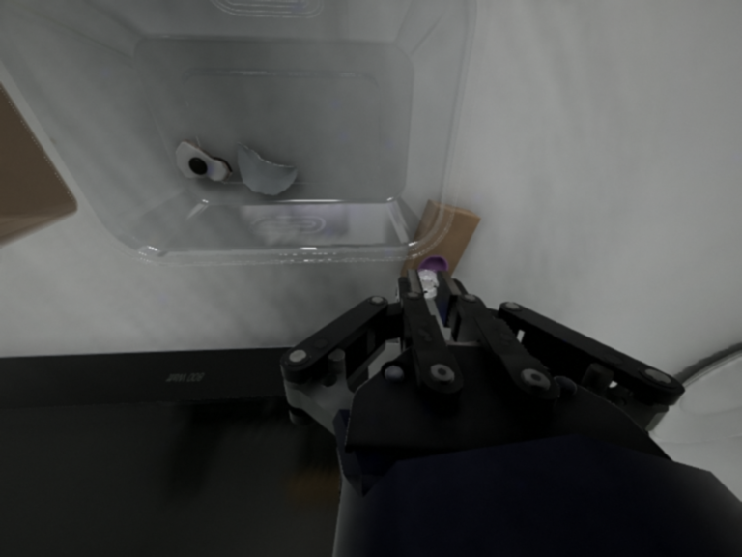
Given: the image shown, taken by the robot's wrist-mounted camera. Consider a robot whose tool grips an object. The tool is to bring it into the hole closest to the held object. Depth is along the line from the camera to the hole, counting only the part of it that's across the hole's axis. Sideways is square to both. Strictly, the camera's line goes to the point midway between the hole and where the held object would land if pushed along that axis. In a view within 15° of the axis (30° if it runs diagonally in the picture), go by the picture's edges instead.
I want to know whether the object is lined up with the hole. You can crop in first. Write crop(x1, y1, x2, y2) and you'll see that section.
crop(380, 220, 480, 320)
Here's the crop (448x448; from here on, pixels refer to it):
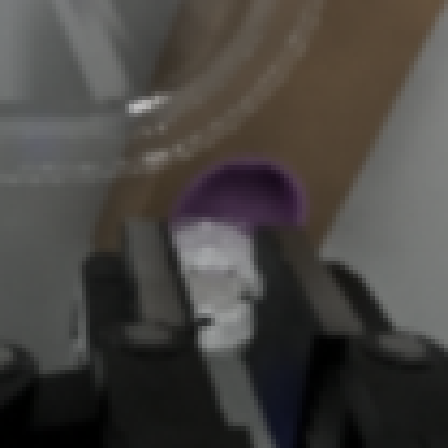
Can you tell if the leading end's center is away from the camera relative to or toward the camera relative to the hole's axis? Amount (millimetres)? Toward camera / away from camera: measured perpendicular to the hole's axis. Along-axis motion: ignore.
Toward, 6.3 mm
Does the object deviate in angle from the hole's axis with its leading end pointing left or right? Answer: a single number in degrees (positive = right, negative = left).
+12.3
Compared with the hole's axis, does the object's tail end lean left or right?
Left
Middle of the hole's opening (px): [237, 219]
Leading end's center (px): [207, 263]
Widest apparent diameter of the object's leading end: 126 px
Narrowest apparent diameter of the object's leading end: 100 px
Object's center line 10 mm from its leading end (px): [209, 302]
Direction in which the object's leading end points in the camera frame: [0.14, -0.58, 0.80]
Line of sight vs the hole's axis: 35.1°
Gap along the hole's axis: 15.6 mm
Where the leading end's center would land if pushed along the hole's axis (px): [182, 213]
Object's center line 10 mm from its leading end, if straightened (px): [224, 299]
